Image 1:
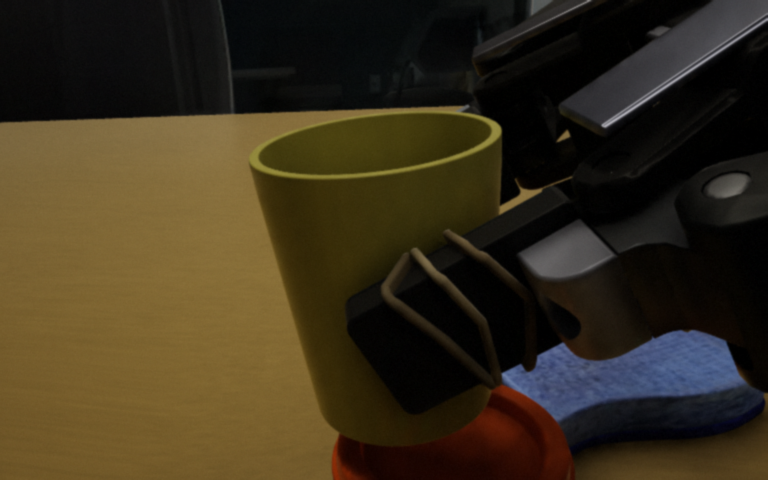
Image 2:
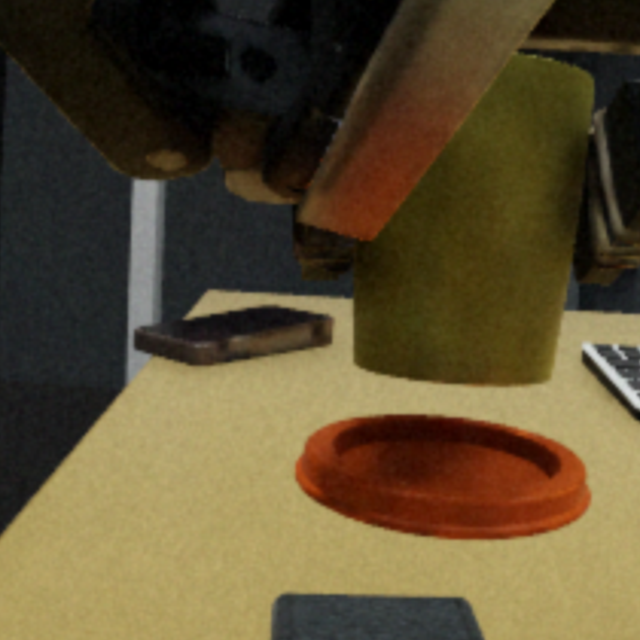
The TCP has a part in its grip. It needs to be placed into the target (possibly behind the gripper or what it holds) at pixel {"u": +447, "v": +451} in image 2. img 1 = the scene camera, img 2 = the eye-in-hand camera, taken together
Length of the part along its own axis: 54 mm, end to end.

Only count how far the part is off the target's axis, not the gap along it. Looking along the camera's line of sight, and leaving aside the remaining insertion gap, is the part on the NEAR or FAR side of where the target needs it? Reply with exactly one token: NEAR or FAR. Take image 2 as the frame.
FAR
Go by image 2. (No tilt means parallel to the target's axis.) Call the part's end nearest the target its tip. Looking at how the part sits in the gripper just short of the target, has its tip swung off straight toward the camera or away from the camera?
Its tip has swung 5° toward the camera.
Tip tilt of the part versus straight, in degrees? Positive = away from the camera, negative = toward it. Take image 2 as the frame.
-5°
